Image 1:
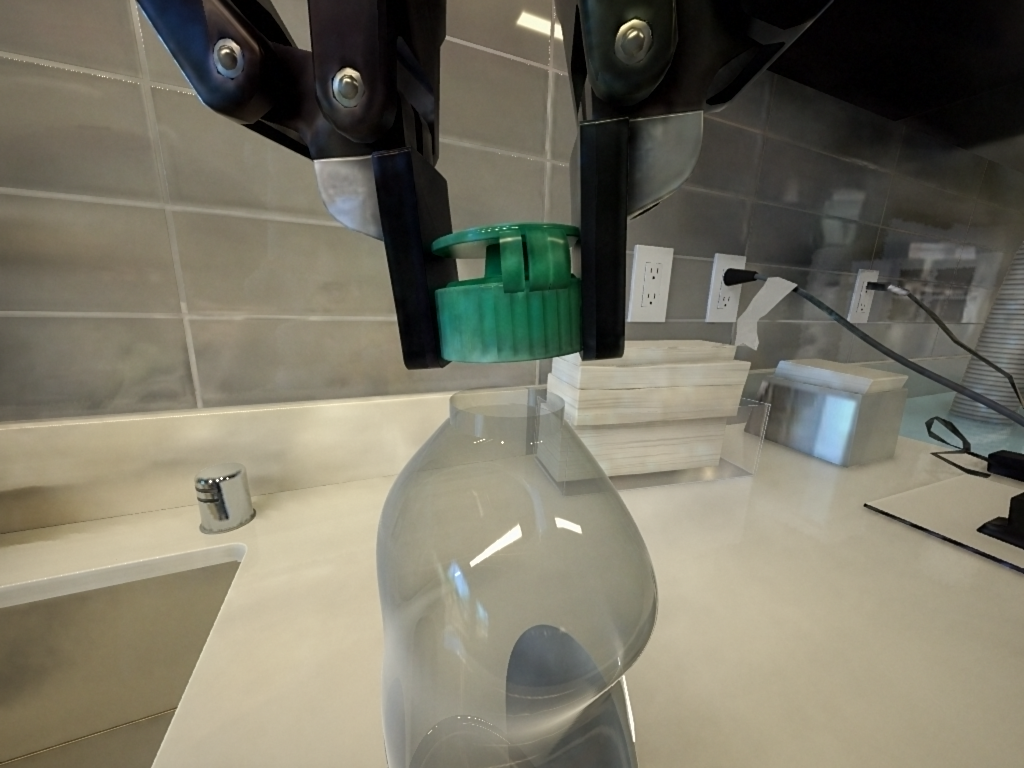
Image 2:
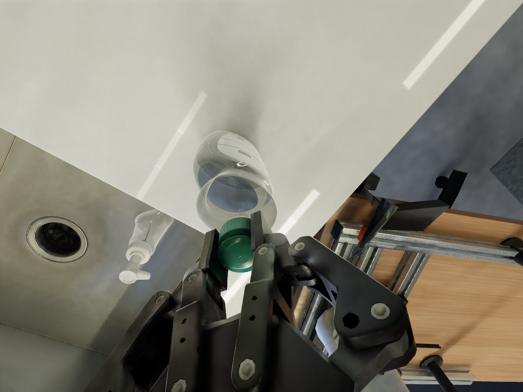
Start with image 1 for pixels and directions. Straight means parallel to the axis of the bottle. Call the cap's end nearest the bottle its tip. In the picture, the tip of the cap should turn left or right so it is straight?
left
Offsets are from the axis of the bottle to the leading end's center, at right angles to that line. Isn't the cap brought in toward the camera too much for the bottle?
No
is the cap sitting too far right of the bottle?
yes
